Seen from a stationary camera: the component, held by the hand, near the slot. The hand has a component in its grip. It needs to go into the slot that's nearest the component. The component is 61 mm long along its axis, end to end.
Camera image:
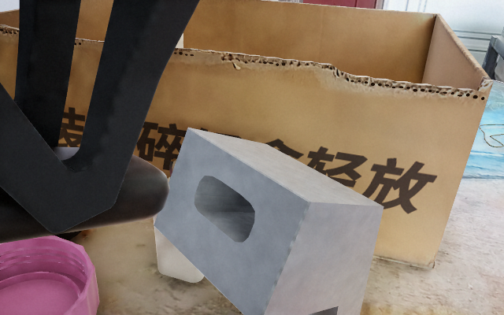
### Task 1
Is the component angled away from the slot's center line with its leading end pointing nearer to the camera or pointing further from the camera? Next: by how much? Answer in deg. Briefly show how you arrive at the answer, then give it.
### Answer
If it were straight, the component would be seen about 56° from end-on
It's seen about 49° from end-on
Its rear end leans 56 - 49 = 7° nearer to the camera, so its leading end points further from the camera
Answer: further, 7°

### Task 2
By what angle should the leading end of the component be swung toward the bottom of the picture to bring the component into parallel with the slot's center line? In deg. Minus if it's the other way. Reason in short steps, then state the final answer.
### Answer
Leading end at [152, 180]
10 mm back along its center line: [124, 181]
If it were straight, that would be at [121, 177]
The difference has a component of 4.3 px toward the bottom of the picture
At about 3.63 px/mm, that's 4.3 / 3.63 = 1.2 mm
Its rear end leans asin(1.2 / 10) = 7° that way, so its leading end points toward the top of the picture
Answer: +7

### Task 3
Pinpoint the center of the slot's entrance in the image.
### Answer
[222, 206]

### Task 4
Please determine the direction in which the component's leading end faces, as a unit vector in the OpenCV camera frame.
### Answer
[0.57, 0.00, 0.82]

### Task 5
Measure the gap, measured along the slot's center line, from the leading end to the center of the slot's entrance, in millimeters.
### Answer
29.6 mm
